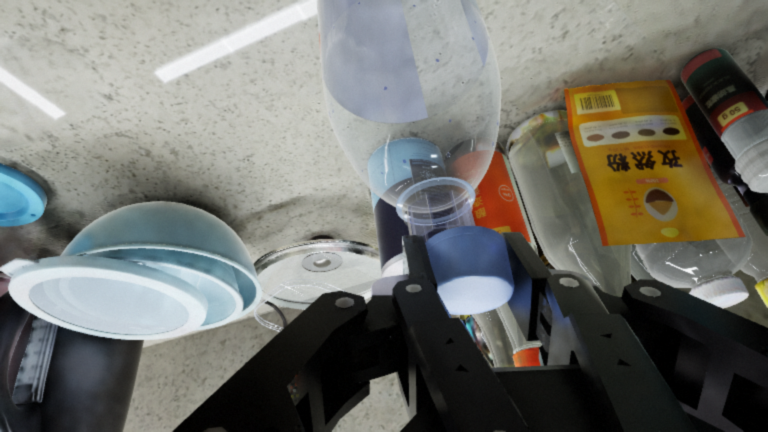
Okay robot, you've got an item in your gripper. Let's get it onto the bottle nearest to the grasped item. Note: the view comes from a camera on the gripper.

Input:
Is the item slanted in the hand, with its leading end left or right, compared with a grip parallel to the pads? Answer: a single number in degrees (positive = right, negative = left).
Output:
+1
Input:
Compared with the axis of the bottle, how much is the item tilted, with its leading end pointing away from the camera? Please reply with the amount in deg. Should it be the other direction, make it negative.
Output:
+5
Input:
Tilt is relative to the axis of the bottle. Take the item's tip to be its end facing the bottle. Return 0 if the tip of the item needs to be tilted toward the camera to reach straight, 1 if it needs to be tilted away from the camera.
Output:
0
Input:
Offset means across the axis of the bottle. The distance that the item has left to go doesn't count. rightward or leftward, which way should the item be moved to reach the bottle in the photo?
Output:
leftward
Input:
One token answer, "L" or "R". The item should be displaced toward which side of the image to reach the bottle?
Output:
L
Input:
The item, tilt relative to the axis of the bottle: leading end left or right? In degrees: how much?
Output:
Right, 4°
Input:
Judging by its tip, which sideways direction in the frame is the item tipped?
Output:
Right
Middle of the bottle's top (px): (444, 242)
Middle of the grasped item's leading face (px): (463, 250)
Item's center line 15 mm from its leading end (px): (468, 287)
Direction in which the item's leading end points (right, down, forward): [-0.03, -0.79, 0.61]
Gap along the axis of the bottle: 4.7 mm
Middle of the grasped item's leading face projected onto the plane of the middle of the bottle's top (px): (460, 238)
